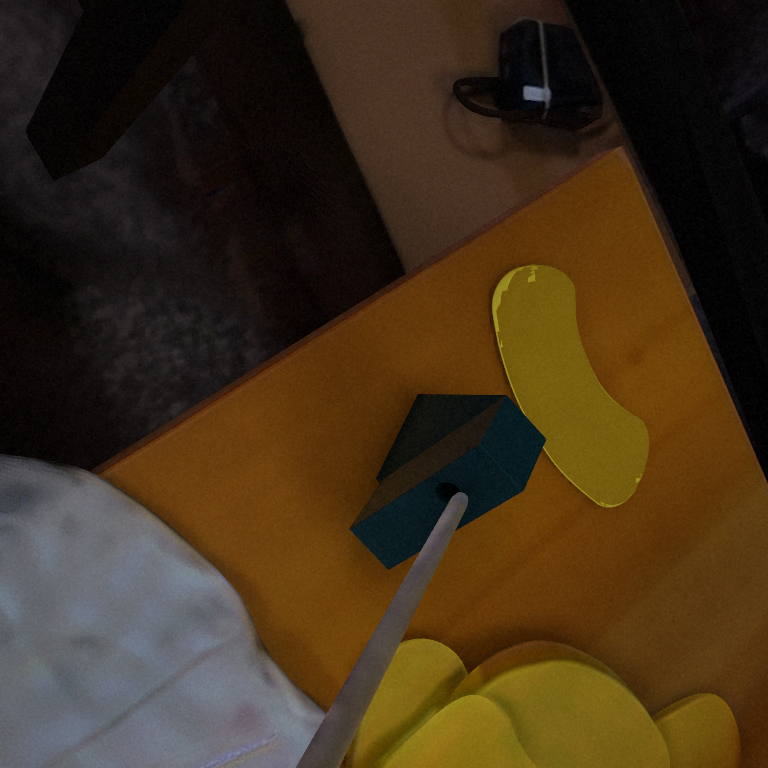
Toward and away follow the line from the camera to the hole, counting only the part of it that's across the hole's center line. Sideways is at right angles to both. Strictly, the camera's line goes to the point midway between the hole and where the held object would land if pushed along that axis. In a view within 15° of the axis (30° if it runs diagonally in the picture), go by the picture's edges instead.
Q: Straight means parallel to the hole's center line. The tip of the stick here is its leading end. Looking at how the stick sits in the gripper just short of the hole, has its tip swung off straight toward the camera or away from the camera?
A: Its tip has swung 5.4° away from the camera.
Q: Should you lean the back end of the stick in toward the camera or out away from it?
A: away
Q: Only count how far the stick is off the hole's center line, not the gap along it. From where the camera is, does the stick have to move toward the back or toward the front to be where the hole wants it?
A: back
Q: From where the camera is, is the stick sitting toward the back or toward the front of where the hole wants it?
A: front
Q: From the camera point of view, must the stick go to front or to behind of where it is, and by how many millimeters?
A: To behind, 1.8 mm
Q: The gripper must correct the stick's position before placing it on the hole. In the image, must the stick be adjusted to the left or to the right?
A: To the left
